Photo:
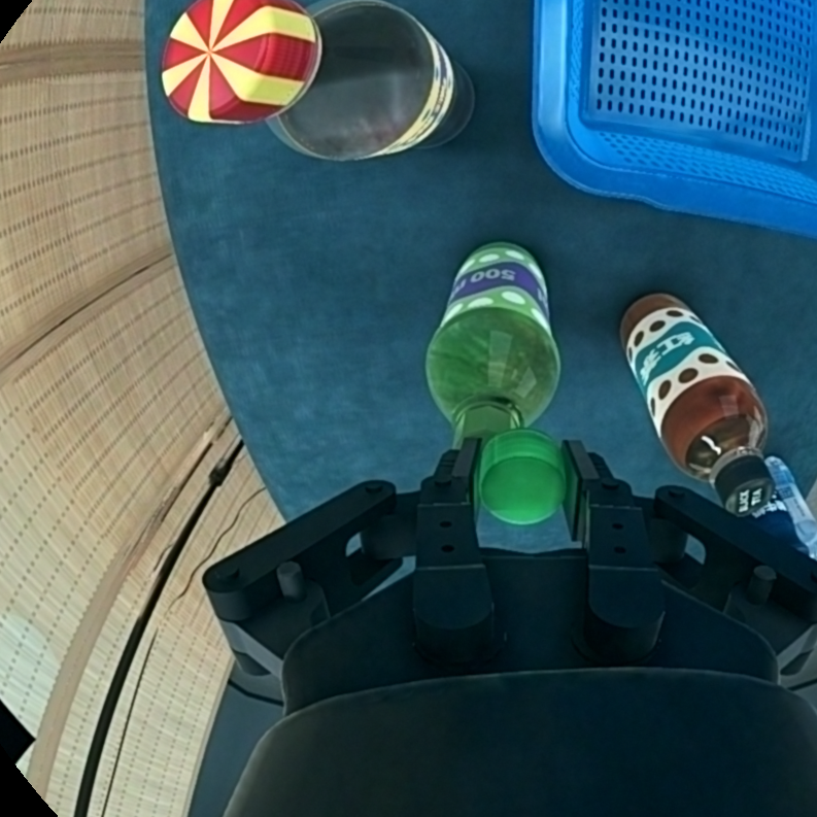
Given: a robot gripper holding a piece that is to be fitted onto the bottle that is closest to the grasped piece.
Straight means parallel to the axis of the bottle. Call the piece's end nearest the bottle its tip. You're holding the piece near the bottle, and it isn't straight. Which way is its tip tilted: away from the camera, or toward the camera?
away
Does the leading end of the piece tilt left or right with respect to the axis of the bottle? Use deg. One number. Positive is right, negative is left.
0.7
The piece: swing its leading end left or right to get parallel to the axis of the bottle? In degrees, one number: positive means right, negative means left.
-0.7
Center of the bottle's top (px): x=485, y=454
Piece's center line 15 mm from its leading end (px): x=522, y=486
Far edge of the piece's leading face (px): x=520, y=497
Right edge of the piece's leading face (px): x=563, y=465
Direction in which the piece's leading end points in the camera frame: [0.00, -0.38, 0.93]
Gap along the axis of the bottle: 4.9 mm
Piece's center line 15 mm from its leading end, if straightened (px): x=522, y=493
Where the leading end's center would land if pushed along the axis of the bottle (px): x=522, y=454
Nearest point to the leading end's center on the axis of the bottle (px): x=484, y=463
